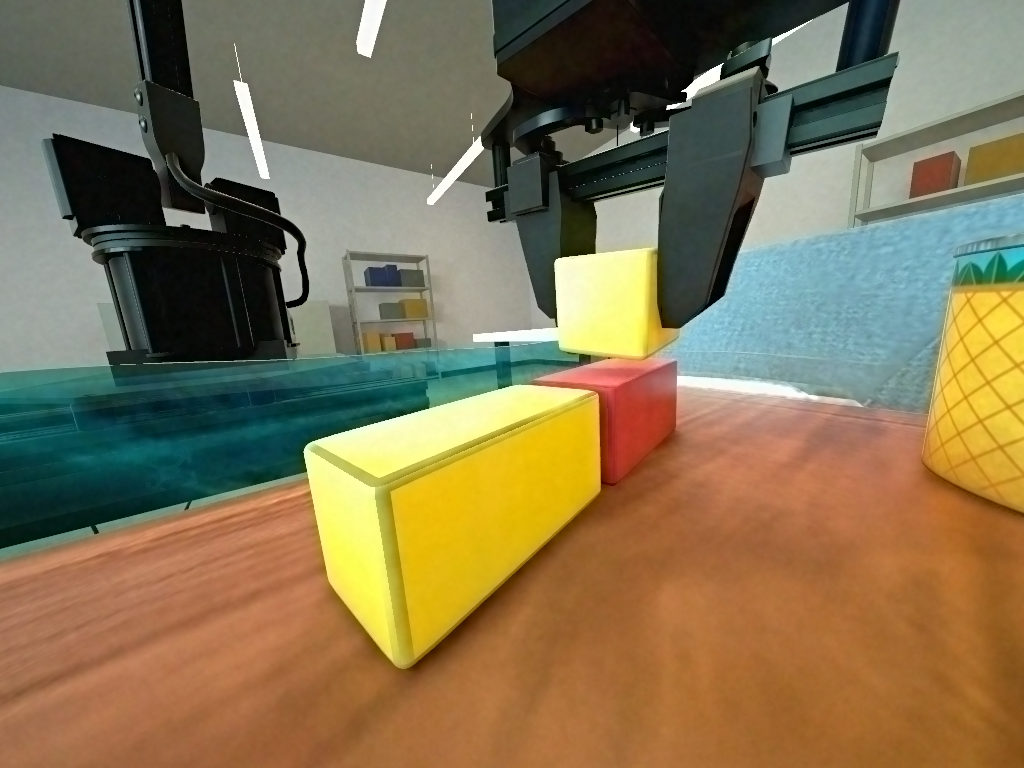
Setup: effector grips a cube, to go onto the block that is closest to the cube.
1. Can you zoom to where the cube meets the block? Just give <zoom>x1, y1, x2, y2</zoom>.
<zoom>450, 170, 760, 480</zoom>
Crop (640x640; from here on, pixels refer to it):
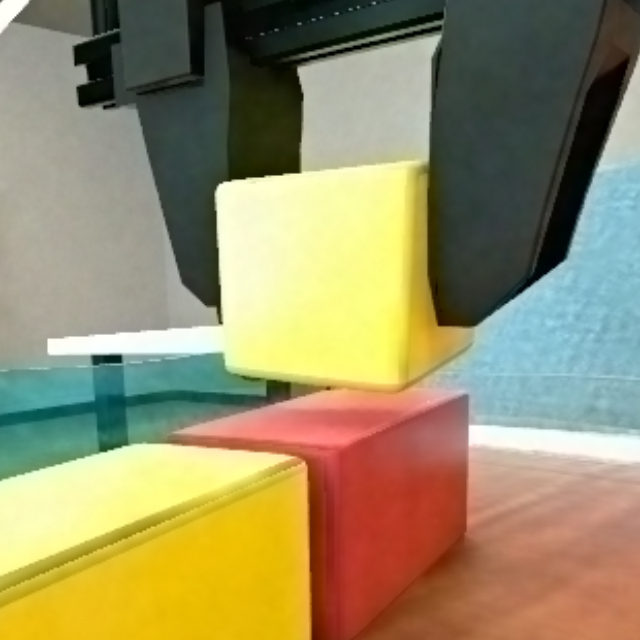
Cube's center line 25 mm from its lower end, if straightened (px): (346,201)
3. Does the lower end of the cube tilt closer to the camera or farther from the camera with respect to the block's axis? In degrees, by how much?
Farther, 10°
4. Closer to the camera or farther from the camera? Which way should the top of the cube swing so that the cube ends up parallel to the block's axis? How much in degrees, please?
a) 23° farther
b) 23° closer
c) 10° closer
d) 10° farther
d
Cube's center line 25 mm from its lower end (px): (351,199)
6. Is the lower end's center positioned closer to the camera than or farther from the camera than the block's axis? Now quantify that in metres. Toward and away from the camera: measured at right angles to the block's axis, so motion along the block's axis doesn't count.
Unclear from this view: somewhere between 0.0110 m closer and 0.0010 m farther. A closer look or another angle would help.
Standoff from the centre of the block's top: 0.0085 m
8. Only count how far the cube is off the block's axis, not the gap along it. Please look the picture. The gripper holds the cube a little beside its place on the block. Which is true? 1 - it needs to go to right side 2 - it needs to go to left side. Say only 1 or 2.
2
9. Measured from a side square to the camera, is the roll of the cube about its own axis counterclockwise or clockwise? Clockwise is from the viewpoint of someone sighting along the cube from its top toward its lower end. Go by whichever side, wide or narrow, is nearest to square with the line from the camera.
Clockwise
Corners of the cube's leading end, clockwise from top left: (219,375), (310,337), (477,349), (402,399)
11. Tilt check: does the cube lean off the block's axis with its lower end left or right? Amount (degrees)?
Left, 1°
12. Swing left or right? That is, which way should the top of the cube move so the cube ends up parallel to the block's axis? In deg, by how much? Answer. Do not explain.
Left, 1°
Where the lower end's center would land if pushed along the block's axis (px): (348,414)
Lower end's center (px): (348,362)
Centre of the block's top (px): (333,409)
